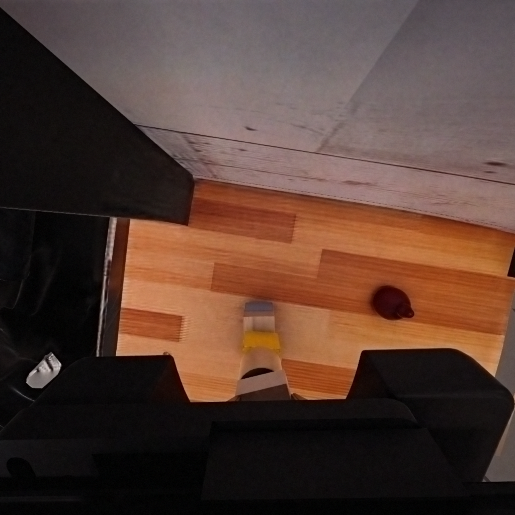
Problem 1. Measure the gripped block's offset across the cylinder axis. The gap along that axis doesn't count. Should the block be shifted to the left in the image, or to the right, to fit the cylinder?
It should be shifted to the left.
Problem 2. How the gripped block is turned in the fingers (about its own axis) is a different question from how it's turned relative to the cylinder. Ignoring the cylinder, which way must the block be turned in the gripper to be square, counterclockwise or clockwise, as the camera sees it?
It must be turned clockwise in the gripper.
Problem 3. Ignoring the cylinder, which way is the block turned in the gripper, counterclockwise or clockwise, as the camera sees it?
It's turned counterclockwise in the gripper.
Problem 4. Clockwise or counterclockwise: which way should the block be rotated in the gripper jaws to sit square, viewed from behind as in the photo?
Clockwise
